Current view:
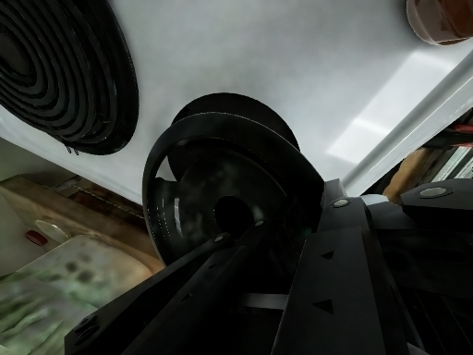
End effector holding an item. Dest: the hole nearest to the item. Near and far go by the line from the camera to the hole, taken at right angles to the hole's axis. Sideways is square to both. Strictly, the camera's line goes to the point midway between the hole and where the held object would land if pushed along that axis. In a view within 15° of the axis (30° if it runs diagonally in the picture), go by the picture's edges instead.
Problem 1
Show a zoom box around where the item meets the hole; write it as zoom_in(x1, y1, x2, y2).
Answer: zoom_in(130, 40, 420, 330)
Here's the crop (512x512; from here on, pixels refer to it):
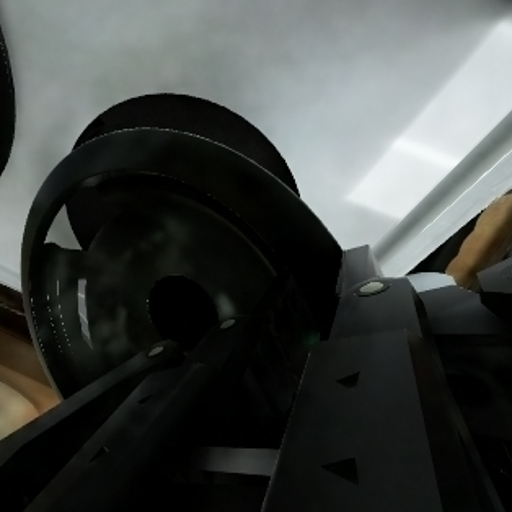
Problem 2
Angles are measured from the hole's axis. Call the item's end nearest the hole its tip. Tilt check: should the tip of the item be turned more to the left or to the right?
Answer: left
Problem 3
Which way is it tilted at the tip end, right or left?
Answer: right
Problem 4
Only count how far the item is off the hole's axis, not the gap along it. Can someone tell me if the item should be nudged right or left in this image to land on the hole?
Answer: It should be nudged left.
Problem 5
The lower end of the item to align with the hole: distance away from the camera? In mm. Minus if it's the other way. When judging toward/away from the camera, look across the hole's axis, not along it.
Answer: -7
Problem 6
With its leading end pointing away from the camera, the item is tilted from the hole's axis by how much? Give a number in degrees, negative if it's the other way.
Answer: 10.2
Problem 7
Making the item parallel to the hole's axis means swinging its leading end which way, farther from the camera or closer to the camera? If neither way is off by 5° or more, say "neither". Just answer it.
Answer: closer
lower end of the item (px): (182, 313)
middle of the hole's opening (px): (174, 226)
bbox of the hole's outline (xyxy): [65, 94, 303, 314]
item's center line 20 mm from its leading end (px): (162, 329)
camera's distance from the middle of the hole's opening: 22.0 cm
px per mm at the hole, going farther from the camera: 1.1
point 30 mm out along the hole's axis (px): (160, 249)
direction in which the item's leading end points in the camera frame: [0.51, -0.22, 0.83]
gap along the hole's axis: 65 mm
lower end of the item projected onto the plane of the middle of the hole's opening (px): (206, 250)
